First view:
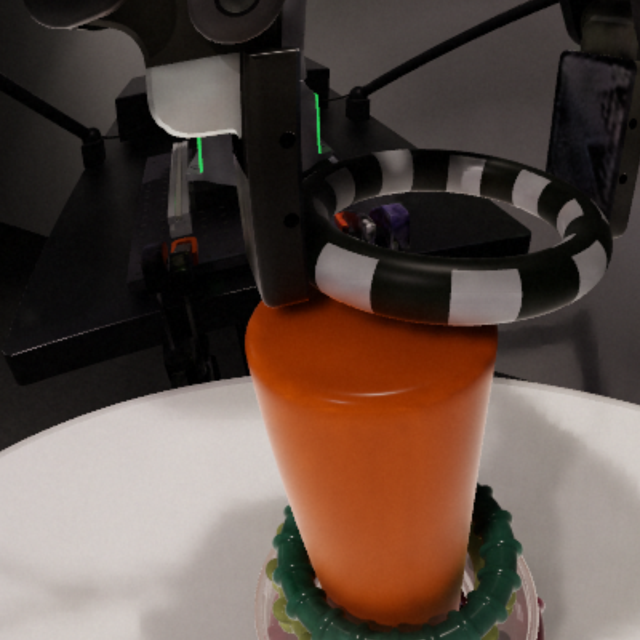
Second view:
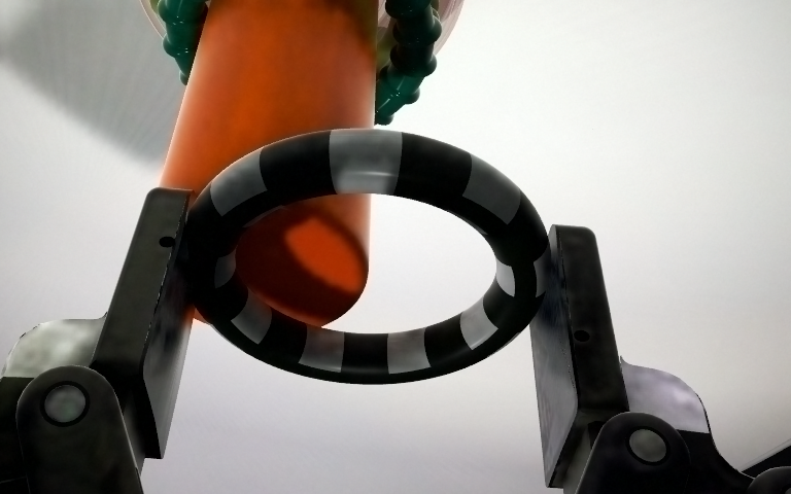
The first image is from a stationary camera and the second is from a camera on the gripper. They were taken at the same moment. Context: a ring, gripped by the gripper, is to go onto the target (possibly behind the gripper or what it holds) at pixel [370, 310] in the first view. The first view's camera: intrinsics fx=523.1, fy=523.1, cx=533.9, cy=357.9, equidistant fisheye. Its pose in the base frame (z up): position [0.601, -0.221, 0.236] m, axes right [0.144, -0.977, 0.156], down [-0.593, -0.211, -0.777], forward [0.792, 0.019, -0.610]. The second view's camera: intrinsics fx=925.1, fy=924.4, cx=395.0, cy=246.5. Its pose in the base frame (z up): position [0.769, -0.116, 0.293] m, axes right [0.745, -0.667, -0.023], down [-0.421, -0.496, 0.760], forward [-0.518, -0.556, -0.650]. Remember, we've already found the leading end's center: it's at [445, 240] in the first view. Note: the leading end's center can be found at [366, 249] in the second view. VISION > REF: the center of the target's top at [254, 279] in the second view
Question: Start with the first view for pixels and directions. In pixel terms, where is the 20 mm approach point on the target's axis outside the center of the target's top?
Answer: [369, 186]

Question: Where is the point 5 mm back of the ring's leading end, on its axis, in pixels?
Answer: [447, 215]

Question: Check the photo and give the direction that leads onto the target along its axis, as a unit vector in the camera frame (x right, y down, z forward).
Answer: [-0.16, 0.78, 0.61]

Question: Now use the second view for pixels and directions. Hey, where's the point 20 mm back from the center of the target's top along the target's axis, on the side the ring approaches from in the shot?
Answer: [239, 374]

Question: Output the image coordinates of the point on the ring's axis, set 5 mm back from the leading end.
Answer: [365, 273]

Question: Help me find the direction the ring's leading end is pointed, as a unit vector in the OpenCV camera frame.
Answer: [0.01, -0.77, 0.64]

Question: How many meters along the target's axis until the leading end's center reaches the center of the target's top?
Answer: 0.0024 m

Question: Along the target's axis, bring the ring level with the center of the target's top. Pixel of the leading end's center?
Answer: [367, 239]

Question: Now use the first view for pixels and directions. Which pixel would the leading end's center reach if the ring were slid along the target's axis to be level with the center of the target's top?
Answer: [444, 251]

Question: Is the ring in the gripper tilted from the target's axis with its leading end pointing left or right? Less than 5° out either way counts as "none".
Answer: none

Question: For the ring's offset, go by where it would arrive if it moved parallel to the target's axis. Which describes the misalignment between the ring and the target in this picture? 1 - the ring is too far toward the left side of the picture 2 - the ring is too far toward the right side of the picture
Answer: 2

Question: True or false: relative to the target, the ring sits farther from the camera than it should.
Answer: True

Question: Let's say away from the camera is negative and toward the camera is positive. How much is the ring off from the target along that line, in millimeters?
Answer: -19.9 mm

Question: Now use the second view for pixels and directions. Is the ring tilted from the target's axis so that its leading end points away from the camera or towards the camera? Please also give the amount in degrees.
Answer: 1° towards
